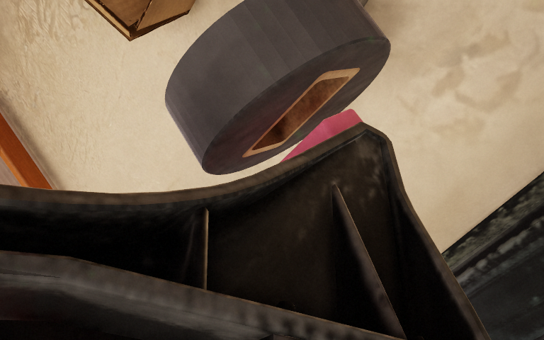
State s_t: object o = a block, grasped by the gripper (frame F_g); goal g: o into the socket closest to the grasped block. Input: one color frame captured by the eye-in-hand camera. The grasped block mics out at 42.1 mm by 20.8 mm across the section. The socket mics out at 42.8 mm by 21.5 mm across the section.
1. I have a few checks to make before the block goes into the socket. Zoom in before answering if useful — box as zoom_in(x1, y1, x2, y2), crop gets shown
zoom_in(160, 10, 370, 220)
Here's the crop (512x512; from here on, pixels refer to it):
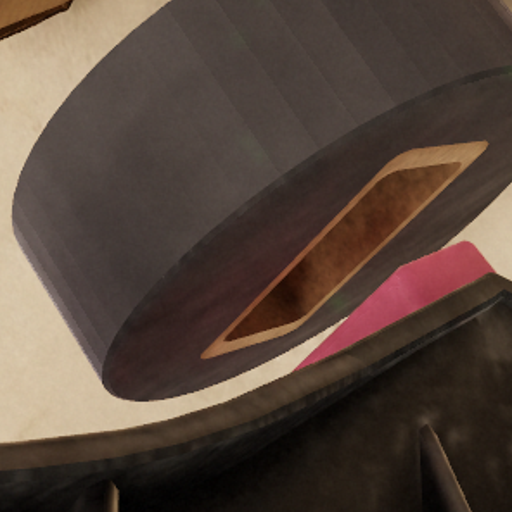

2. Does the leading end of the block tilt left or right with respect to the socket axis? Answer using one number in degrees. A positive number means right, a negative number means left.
-2

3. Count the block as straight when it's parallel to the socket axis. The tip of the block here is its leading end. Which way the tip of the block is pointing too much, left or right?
It points too much to the left.

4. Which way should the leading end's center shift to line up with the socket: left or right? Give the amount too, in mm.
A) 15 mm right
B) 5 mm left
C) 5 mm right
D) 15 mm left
C

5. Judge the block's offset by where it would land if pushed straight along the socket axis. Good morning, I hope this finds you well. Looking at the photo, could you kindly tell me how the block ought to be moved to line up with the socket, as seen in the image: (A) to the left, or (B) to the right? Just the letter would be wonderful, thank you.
B

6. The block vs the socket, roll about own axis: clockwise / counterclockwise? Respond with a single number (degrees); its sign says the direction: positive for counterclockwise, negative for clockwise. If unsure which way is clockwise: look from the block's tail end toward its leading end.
3

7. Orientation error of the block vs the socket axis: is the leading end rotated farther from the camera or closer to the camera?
closer

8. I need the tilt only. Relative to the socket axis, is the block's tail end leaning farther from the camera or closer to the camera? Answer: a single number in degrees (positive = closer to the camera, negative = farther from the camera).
-3

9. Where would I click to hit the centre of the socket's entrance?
(338, 256)

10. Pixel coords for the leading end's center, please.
(351, 329)

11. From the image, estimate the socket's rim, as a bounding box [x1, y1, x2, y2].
[217, 160, 467, 345]

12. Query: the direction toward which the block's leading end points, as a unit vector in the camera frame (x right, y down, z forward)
[-0.57, -0.80, 0.16]

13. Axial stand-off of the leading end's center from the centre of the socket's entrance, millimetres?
11 mm

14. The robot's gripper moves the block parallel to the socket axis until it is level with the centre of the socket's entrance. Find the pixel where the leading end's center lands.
(312, 272)
